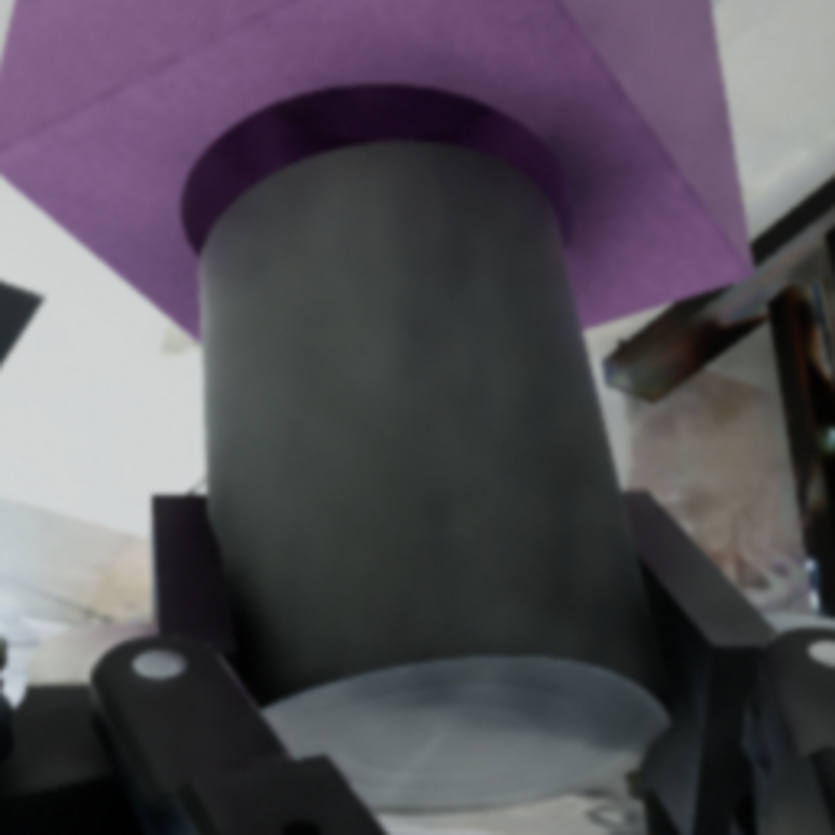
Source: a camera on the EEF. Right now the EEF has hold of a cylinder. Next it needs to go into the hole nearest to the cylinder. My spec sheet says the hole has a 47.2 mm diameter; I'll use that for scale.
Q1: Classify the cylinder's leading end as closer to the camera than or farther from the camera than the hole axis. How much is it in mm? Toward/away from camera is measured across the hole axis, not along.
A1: farther, 2.8 mm
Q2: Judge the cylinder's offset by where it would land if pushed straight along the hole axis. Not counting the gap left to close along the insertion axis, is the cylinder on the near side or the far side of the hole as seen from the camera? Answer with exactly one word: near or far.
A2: far
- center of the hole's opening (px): [373, 223]
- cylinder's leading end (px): [376, 259]
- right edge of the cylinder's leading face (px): [556, 244]
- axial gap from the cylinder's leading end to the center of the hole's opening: 3.4 mm
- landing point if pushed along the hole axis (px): [376, 238]
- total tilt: 7°
